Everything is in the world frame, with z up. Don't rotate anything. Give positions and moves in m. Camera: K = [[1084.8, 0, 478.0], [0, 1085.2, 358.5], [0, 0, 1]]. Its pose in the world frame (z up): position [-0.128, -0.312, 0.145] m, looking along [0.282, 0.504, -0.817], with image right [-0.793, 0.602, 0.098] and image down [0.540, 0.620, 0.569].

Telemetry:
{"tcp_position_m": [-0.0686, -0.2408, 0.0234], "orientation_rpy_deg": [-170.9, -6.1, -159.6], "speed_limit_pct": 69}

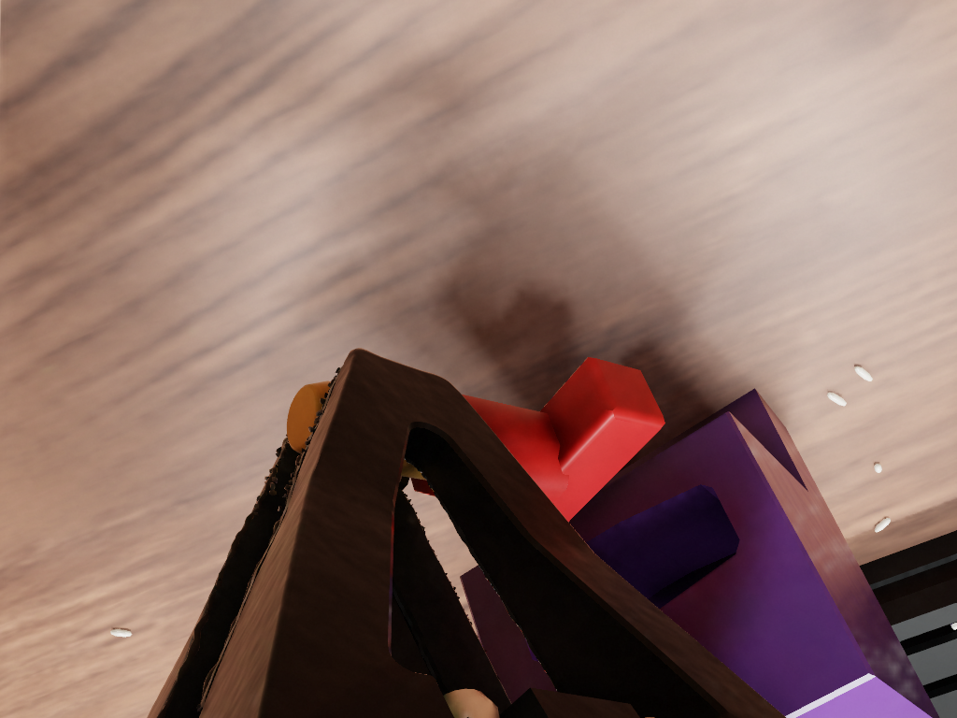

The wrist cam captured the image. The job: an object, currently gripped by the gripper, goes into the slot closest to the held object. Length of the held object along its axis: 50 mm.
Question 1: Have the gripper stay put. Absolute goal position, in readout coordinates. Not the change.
[-0.0686, -0.2408, 0.0234]
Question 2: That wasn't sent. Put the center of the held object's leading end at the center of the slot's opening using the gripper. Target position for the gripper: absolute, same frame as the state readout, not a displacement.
[-0.0634, -0.2248, 0.0311]
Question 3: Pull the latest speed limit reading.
69%
